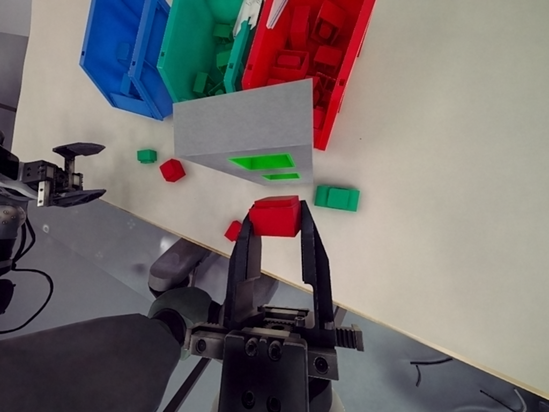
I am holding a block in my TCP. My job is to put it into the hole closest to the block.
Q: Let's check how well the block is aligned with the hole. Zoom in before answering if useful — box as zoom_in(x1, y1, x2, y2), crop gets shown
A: zoom_in(200, 140, 340, 280)
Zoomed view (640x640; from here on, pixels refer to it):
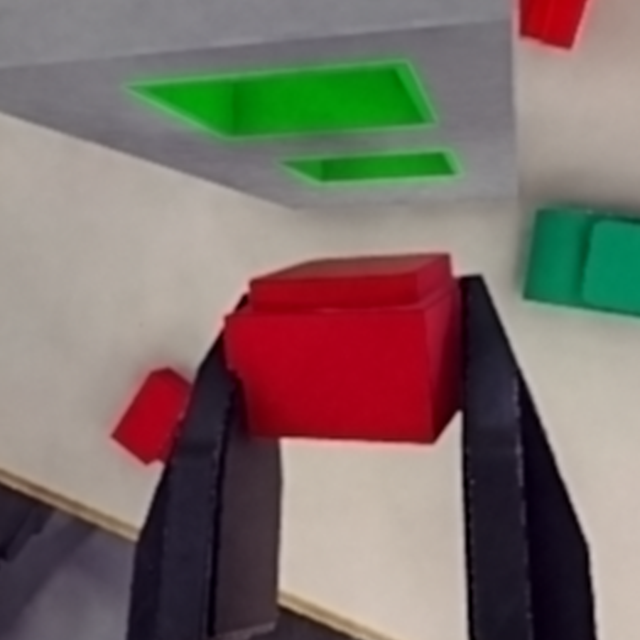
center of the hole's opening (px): (299, 107)
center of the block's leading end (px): (353, 265)
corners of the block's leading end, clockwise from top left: (238, 281), (311, 258), (456, 250), (409, 274)
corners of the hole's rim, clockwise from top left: (140, 88), (393, 66), (426, 123), (233, 136)
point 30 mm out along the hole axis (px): (303, 295)
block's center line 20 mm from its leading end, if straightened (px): (356, 392)
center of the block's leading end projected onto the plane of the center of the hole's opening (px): (350, 102)

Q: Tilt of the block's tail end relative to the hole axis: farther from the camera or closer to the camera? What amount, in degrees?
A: farther, 8°

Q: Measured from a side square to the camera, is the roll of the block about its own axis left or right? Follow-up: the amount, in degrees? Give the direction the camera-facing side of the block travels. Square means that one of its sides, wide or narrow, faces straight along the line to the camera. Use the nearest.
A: left, 22°

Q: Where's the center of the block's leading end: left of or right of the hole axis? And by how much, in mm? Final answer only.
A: right, 8 mm

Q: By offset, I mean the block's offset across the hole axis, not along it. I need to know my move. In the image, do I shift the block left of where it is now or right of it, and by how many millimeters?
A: Left of it, 8 mm

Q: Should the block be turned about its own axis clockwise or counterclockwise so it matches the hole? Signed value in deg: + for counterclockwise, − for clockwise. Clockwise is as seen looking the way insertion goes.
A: -10

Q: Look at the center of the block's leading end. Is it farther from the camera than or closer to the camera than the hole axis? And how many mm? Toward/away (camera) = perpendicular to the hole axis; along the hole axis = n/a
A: closer, 3 mm

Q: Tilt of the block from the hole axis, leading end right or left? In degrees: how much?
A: left, 5°

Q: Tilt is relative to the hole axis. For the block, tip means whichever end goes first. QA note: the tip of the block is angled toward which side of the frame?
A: Left

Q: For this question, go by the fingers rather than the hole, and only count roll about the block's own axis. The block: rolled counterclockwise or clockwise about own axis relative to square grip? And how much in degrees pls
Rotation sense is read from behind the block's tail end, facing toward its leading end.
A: counterclockwise, 9°

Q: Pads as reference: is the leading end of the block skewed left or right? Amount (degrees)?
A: 0°
